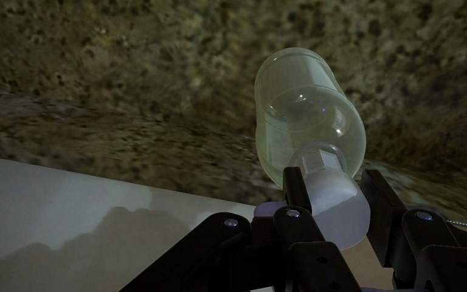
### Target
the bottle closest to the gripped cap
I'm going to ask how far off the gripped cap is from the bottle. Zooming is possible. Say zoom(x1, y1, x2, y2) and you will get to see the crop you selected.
zoom(240, 130, 380, 270)
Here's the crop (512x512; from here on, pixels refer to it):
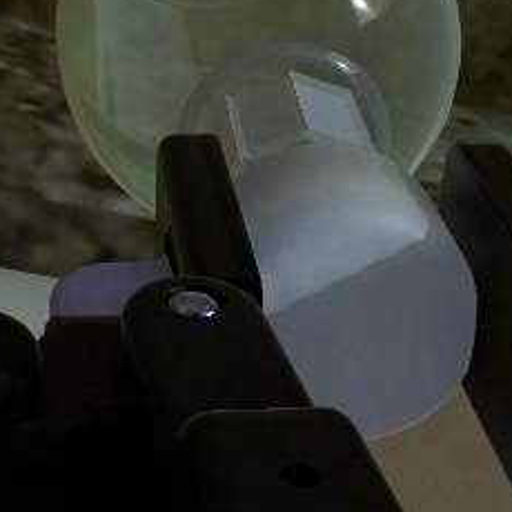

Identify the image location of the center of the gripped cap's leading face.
[320, 256]

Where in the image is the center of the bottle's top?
[303, 209]

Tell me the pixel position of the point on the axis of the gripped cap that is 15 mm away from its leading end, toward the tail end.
[343, 314]

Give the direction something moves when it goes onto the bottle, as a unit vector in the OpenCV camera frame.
[0.04, -0.44, 0.90]

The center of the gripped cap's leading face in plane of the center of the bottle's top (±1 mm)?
No

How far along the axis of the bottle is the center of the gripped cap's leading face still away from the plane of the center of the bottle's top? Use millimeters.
12.8 mm

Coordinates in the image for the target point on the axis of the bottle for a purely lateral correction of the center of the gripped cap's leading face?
[321, 268]

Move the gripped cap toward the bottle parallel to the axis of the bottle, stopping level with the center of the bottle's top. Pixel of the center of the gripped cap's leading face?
[302, 198]

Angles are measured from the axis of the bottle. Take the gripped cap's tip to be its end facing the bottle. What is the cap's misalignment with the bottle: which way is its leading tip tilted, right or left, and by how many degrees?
Left, 2 degrees

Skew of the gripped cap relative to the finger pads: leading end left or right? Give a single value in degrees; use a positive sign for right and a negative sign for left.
+1

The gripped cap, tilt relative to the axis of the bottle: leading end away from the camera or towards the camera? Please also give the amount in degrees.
Away, 9°

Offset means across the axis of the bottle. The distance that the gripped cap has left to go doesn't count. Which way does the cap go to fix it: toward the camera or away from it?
Away from the camera, 1.6 mm.
